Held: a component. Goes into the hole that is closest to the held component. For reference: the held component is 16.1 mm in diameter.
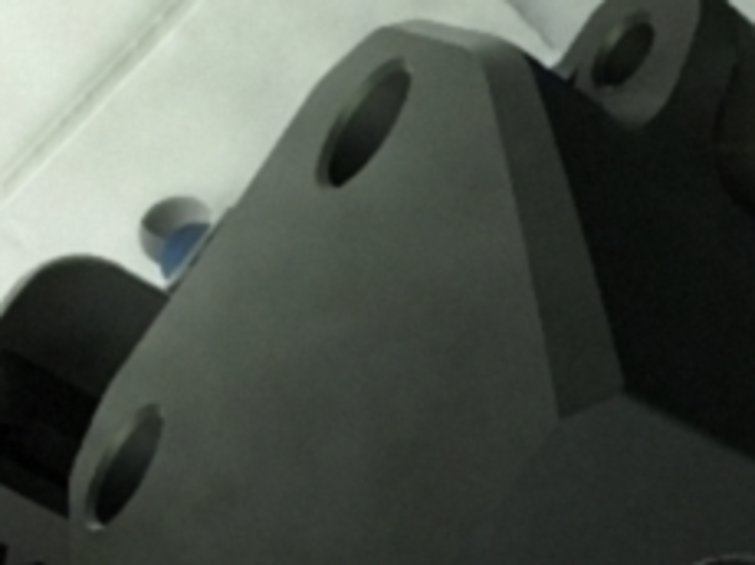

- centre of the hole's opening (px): [180, 233]
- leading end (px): [198, 260]
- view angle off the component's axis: 18.2 deg
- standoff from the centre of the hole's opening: 6 mm
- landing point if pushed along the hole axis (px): [195, 247]
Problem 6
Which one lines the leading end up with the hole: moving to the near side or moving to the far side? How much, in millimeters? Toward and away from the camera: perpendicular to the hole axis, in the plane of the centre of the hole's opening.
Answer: near side, 4 mm
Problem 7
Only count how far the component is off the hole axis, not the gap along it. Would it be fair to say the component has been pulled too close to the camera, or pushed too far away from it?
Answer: pushed
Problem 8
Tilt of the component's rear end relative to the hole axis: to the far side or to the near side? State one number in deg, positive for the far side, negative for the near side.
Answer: -17.6
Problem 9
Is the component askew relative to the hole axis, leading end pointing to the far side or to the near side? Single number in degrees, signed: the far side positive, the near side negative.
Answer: 17.6
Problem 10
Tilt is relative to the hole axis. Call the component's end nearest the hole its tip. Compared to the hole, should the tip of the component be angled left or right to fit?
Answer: Right.
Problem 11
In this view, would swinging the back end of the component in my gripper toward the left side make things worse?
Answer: No
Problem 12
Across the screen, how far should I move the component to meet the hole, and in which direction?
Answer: 3 mm to the left
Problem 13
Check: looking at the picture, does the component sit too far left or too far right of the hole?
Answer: Too far right
